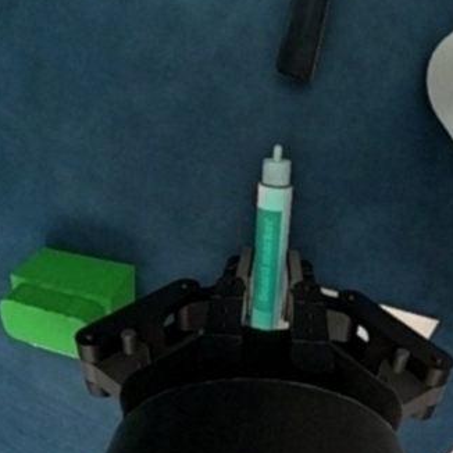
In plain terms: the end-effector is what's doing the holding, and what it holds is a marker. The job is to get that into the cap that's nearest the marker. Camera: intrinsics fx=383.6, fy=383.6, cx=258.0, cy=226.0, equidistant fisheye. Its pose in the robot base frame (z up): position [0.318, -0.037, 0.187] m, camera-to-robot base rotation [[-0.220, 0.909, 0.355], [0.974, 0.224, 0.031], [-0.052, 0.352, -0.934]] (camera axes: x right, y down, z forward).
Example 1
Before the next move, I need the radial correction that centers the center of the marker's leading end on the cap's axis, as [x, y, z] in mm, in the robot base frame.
[0.0, -0.3, -0.1]
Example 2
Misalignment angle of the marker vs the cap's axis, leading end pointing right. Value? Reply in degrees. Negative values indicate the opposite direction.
-9.7
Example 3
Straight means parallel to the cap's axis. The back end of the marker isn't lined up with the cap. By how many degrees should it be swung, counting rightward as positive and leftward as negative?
-9.7°
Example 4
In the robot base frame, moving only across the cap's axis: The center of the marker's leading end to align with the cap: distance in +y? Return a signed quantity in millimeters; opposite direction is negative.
-0.3
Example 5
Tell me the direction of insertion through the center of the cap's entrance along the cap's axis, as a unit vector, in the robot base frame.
[-1.00, 0.00, 0.00]
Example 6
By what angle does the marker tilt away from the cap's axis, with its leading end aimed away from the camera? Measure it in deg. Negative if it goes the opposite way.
1.5
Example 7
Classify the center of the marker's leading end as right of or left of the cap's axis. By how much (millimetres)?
Right, 0.3 mm
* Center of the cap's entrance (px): (294, 76)
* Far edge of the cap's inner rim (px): (294, 76)
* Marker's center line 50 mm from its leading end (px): (271, 244)
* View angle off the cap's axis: 87.7 degrees
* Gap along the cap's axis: 33.1 mm
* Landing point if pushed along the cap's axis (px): (294, 76)
